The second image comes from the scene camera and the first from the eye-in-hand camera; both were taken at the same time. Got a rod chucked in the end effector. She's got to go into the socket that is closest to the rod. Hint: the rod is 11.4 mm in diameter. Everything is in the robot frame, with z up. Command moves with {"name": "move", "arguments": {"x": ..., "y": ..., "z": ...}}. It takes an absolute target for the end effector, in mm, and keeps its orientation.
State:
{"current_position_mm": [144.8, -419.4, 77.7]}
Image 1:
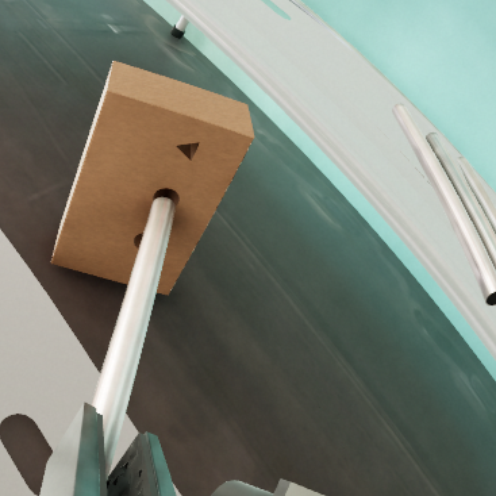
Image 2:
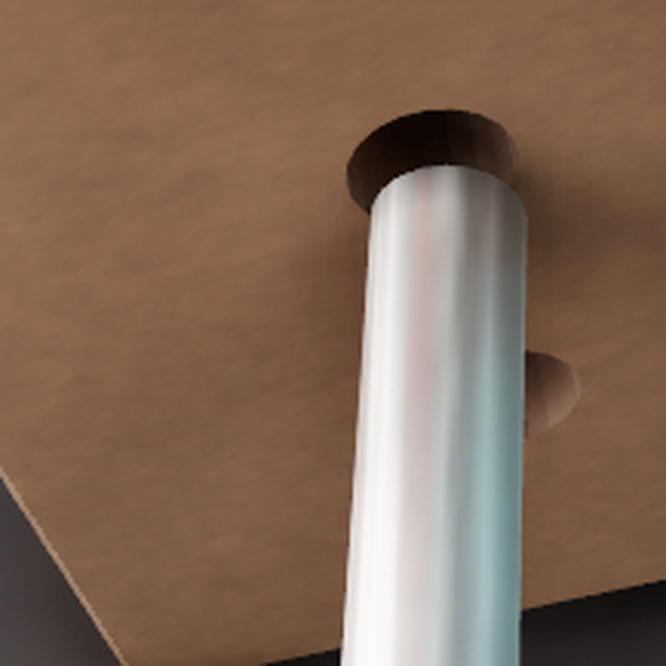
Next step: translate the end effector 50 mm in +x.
{"name": "move", "arguments": {"x": 194.8, "y": -419.4, "z": 77.7}}
